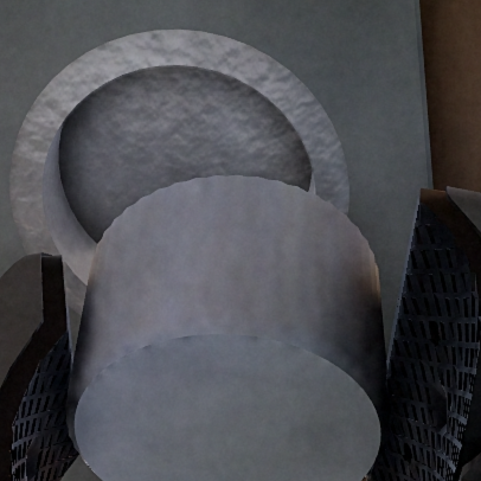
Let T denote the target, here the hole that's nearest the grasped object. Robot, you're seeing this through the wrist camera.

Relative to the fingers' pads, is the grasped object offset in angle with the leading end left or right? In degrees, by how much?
Right, 1°
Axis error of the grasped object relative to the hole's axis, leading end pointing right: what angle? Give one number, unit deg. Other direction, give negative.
-2
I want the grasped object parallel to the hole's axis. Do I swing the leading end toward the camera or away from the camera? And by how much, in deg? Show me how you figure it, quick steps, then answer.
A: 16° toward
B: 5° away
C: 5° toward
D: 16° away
Leading end at (233, 290)
20 mm back along its center line: (227, 412)
If it were straight, that would be at (227, 374)
The difference has a component of 41.0 px away from the camera
At about 7.44 px/mm, that's 41.0 / 7.44 = 5.5 mm
Its rear end leans asin(5.5 / 20) = 16° that way, so its leading end points toward the camera
=> D
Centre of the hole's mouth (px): (177, 202)
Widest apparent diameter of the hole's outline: 274 px
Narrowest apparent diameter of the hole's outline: 254 px
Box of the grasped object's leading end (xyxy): [89, 175, 379, 385]
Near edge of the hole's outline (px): (192, 66)
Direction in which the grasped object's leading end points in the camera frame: [0.07, -0.74, 0.67]
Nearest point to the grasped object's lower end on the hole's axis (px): (162, 282)
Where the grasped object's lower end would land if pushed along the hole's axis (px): (238, 209)
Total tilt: 16°
